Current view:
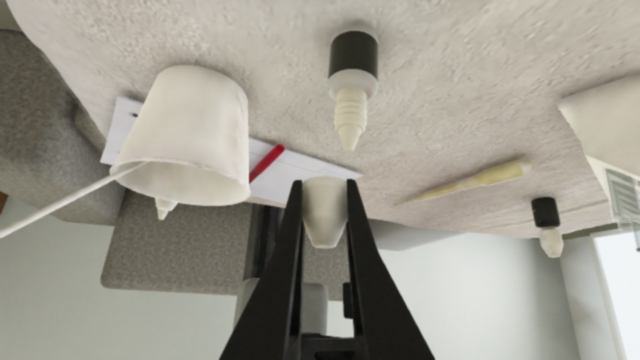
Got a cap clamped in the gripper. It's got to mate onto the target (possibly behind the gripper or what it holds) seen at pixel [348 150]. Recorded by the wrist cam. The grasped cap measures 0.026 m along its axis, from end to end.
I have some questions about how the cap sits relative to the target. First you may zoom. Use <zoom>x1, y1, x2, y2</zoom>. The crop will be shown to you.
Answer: <zoom>250, 110, 410, 270</zoom>
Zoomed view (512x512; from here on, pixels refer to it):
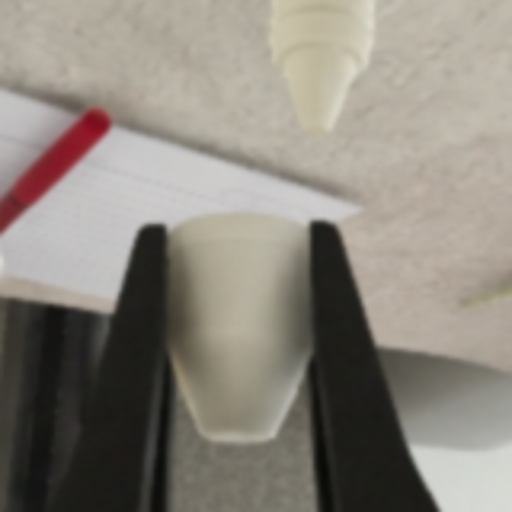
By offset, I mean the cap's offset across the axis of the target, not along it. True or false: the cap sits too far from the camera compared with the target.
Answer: True
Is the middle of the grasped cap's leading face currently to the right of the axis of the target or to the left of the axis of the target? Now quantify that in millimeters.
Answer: left, 9 mm
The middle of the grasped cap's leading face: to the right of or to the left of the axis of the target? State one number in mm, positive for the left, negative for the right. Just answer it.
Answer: 9
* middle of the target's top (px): (316, 130)
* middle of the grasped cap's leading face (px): (242, 238)
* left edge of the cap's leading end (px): (167, 237)
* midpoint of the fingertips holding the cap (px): (238, 234)
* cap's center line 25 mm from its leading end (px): (237, 432)
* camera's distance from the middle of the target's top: 13.3 cm
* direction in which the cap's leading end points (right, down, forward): [0.03, -0.94, 0.35]
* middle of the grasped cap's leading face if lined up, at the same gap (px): (315, 218)
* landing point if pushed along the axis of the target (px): (245, 155)
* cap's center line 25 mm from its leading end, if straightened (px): (233, 431)
